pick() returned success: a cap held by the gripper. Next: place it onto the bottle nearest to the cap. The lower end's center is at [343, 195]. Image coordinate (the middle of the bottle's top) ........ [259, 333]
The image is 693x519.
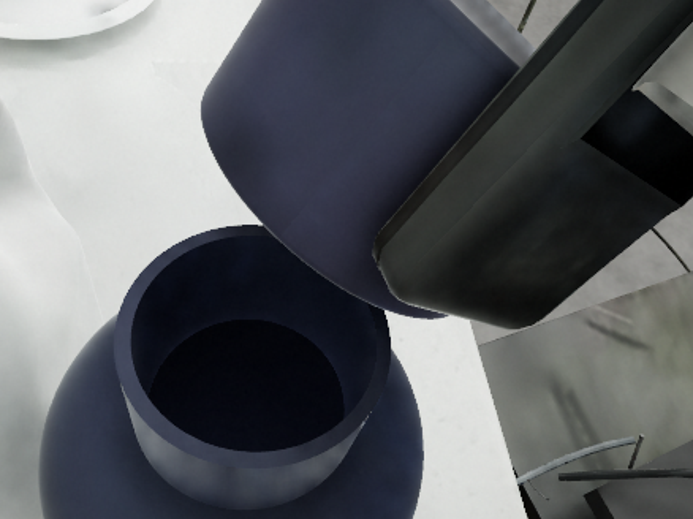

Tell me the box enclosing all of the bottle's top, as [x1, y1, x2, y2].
[114, 225, 391, 468]
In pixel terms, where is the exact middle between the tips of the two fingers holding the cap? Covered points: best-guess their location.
[378, 172]
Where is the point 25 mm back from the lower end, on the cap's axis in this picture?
[478, 38]
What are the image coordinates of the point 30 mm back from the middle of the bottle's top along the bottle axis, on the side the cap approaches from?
[280, 183]
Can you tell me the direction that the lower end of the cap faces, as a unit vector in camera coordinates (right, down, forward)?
[-0.62, 0.63, 0.47]
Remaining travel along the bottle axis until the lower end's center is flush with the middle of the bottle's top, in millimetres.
13.3 mm
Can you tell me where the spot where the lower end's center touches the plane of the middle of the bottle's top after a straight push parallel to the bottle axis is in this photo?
[327, 253]
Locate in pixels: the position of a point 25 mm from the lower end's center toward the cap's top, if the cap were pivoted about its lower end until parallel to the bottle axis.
[390, 28]
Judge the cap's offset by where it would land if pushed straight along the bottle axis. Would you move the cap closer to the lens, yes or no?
Yes
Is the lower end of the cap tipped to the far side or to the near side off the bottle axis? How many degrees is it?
Near side, 22°
